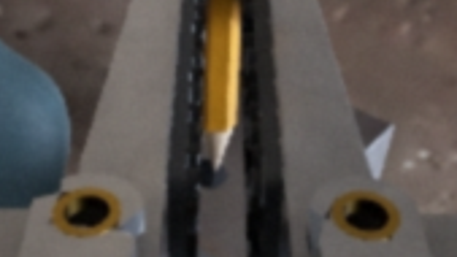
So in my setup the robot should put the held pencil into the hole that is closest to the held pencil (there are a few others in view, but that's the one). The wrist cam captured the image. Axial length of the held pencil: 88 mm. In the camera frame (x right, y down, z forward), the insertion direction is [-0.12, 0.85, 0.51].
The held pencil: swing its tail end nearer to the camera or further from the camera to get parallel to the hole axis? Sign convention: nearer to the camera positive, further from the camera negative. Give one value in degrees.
1.3

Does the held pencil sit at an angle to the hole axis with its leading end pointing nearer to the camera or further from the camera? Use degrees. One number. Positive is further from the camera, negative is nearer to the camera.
-1.3

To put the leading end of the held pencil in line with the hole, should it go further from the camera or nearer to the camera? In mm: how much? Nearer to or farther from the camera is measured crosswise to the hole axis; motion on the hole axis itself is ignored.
further, 2.4 mm

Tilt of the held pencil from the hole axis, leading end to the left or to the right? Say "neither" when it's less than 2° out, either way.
right

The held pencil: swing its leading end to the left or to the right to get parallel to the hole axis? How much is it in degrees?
left, 5.2°
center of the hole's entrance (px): [202, 172]
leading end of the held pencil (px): [215, 170]
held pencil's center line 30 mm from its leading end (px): [219, 44]
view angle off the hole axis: 51.7°
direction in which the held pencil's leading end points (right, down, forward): [-0.03, 0.87, 0.48]
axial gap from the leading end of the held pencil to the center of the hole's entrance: 2.8 mm
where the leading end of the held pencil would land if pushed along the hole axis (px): [213, 181]
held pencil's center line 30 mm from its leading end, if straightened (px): [233, 47]
